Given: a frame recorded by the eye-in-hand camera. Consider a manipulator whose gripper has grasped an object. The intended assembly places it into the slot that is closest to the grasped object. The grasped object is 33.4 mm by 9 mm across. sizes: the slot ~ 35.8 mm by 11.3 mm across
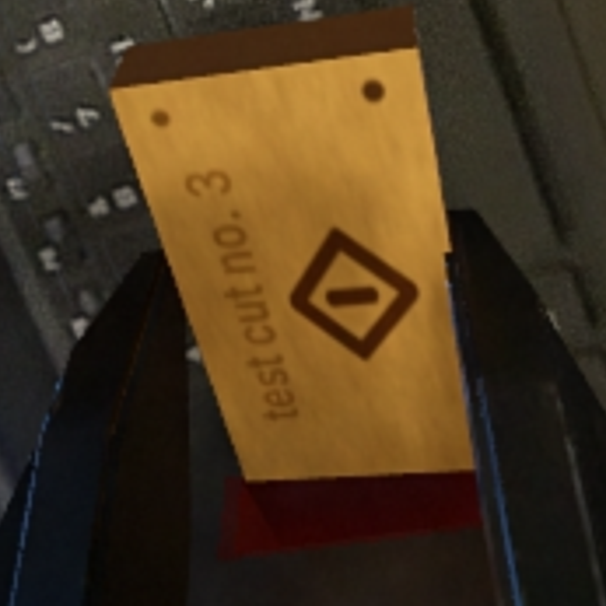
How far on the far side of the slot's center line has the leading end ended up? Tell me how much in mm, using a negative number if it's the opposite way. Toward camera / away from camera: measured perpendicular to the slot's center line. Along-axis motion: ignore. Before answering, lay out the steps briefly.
Leading end at (363, 447), slot at (352, 499)
Gap along the axis ≈ 7.5 mm
Pushed straight in, it lands at (377, 477)
Its miss has a component of 6.5 px to the far side
Scale that way ≈ 6.26 px/mm
Offset = 6.5 / 6.26 = 1.0 mm
Answer: 1.0

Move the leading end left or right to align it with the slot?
Left

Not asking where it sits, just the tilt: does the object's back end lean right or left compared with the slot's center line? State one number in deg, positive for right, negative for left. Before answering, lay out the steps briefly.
Leading end at (363, 447)
50 mm back along its center line: (296, 176)
If it were straight, that would be at (242, 194)
The difference has a component of 55.2 px right
At about 8.55 px/mm, that's 55.2 / 8.55 = 6.5 mm
Its back end leans asin(6.5 / 50) = 7° that way, so its leading end points left
Answer: 7

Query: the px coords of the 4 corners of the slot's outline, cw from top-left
(241, 480), (470, 445), (480, 521), (234, 554)

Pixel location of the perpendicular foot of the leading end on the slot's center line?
(337, 469)
